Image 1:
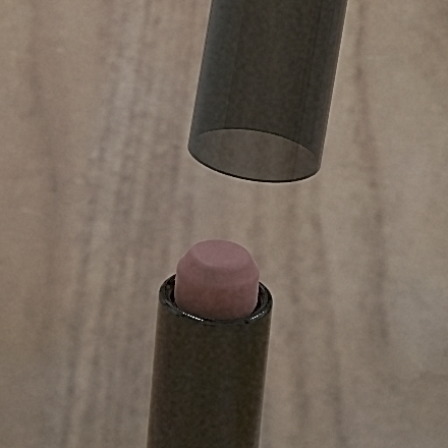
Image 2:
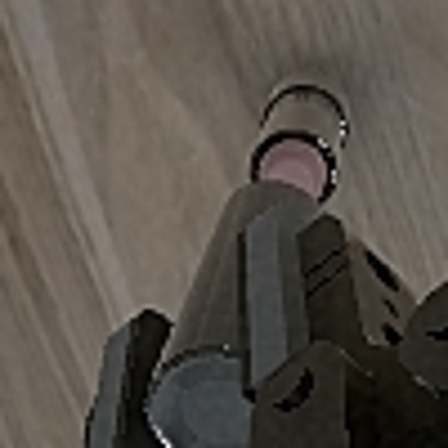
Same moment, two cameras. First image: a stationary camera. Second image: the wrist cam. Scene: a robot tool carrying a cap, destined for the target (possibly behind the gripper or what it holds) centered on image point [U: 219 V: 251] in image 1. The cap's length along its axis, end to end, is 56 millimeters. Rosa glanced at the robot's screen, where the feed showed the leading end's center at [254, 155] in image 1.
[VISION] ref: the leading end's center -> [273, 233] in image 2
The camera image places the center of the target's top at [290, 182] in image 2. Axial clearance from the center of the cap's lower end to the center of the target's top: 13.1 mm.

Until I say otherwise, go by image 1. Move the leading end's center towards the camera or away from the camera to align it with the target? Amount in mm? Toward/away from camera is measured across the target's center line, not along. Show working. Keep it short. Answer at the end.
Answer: Image 1: leading end at [254, 155], target at [219, 251]
Image 2: leading end at [273, 233], target at [290, 182]
Let g be the gap along the axis, d the offset away from image 1's camera, and s the offset to the right in image 1
s ≈ 3.5 mm
In image 1 it looks 13.6 mm out along the axis: 0.88 g + 0.48 d = 13.6
In image 2 it looks 8.7 mm out along the axis: 0.25 g + 0.84 d + 0.49 s = 8.7
Solving: g = 13.0 mm, d = 4.4 mm
Final answer: Towards, 4.4 mm
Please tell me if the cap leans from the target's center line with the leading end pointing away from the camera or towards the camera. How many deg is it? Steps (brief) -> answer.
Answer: Leading end at [254, 155]
20 mm back along its center line: [275, 21]
If it were straight, that would be at [265, 25]
The difference has a component of 5.6 px away from the camera
At about 3.18 px/mm, that's 5.6 / 3.18 = 1.8 mm
Its tail end leans asin(1.8 / 20) = 5° that way, so its leading end points towards the camera
Final answer: Towards, 5°
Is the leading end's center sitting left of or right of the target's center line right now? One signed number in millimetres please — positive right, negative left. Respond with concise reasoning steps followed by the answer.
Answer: Leading end at [254, 155], target at [219, 251]
Gap along the axis ≈ 13.1 mm
Pushed straight on, it lands at [246, 238]
Its miss has a component of 25.4 px right
Scale that way ≈ 7.2 px/mm
Offset = 25.4 / 7.2 = 3.5 mm
Final answer: 3.5
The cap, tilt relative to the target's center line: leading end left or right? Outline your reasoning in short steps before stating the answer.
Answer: Leading end at [254, 155]
20 mm back along its center line: [275, 21]
If it were straight, that would be at [265, 25]
The difference has a component of 9.5 px right
At about 7.34 px/mm, that's 9.5 / 7.34 = 1.3 mm
Its tail end leans asin(1.3 / 20) = 4° that way, so its leading end points left
Final answer: Left
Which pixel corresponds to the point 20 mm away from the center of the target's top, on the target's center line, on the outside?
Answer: [231, 123]
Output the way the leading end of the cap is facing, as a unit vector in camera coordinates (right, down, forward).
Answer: [-0.14, 0.92, 0.37]
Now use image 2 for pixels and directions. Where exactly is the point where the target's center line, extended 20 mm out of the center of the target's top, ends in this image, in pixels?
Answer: [283, 213]
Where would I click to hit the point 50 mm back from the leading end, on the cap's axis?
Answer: [229, 389]
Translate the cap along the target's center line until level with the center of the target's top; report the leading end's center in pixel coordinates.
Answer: [278, 211]
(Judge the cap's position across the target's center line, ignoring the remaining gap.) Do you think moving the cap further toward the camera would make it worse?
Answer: No
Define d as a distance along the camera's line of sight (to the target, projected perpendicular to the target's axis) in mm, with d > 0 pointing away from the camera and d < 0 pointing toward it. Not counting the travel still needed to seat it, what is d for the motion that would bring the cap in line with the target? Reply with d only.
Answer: -5.7
